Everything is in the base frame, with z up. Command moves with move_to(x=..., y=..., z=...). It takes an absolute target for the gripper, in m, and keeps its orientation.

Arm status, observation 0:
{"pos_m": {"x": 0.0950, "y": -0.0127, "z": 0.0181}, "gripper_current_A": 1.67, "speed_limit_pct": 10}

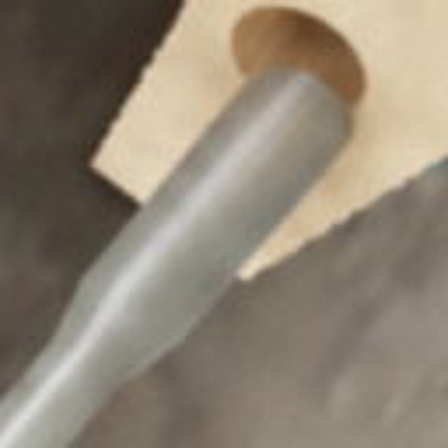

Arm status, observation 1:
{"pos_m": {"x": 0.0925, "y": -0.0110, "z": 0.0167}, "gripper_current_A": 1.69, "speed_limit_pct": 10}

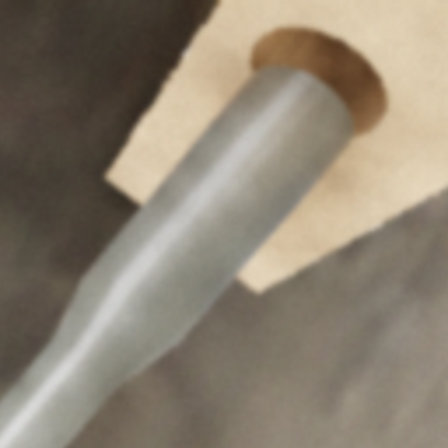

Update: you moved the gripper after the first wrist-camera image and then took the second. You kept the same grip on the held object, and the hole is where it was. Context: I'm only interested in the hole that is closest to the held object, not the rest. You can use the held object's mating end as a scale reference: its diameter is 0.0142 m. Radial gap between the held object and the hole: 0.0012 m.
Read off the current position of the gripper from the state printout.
{"x": 0.0925, "y": -0.0110, "z": 0.0167}
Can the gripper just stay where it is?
move_to(x=0.0925, y=-0.0110, z=0.0167)
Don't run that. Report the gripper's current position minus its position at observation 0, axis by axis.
{"x": -0.0025, "y": 0.0017, "z": -0.0014}
